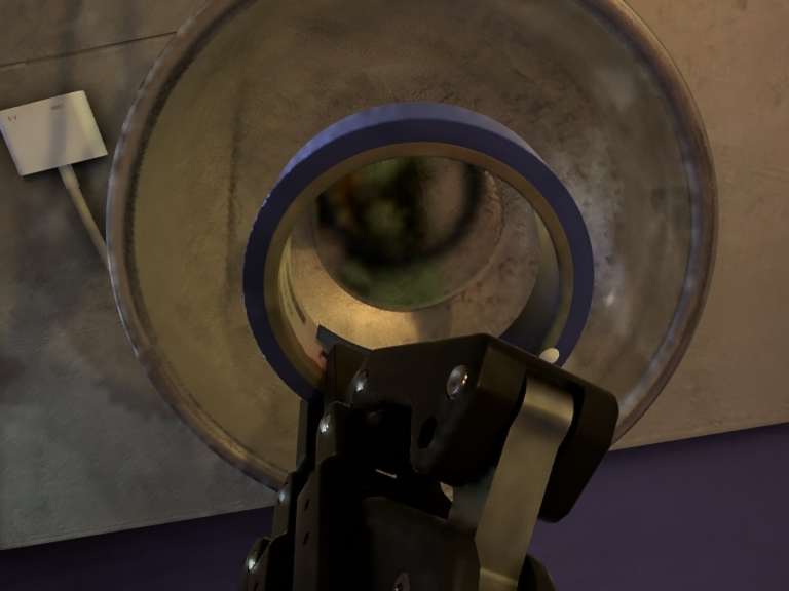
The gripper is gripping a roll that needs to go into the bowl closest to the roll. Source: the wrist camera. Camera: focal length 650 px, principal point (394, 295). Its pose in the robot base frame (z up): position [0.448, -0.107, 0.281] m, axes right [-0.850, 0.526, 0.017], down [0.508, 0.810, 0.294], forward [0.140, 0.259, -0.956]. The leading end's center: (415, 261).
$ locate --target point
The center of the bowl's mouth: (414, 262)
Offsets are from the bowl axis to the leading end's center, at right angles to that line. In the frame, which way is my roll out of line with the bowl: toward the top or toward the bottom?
top

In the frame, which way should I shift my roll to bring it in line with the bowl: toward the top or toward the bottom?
bottom

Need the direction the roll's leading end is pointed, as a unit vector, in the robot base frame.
[-0.09, -0.12, -0.99]

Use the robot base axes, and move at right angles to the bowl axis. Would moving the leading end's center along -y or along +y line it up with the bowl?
+y

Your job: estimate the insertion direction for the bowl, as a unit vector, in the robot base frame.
[0.00, 0.00, -1.00]

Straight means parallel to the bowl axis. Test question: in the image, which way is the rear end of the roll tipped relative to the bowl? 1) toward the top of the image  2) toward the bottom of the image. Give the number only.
2

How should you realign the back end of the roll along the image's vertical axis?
Tilt it up

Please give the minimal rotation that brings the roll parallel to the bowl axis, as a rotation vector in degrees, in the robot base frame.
[7, -5, 0]

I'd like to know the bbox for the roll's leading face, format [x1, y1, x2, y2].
[258, 102, 571, 390]

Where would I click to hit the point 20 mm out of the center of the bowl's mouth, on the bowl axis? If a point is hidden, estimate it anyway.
(417, 279)

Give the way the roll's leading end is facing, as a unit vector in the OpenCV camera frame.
[-0.01, -0.43, 0.90]

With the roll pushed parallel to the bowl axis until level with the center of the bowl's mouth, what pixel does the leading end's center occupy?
(413, 250)

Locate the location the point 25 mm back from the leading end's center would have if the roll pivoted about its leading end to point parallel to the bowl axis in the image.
(419, 284)

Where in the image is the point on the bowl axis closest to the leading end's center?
(416, 273)
